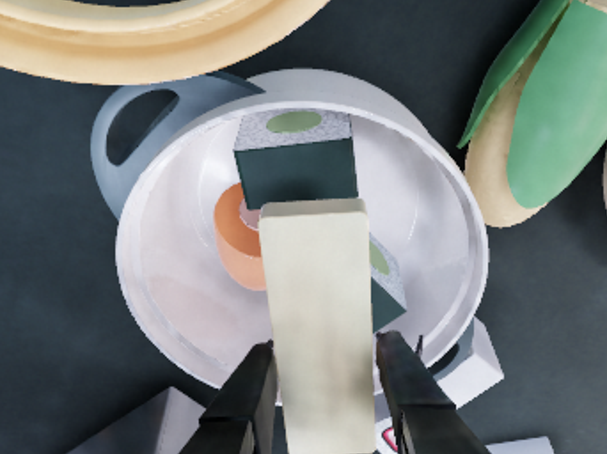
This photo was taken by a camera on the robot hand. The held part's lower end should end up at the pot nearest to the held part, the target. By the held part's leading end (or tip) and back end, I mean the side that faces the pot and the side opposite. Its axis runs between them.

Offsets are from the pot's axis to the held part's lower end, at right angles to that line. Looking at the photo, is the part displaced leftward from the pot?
No
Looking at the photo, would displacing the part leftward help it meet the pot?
Yes
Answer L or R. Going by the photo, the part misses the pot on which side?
R
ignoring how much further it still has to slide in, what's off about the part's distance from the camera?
it's too close
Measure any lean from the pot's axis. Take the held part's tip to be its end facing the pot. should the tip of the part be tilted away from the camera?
no
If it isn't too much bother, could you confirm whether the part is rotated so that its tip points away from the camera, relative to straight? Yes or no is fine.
Yes
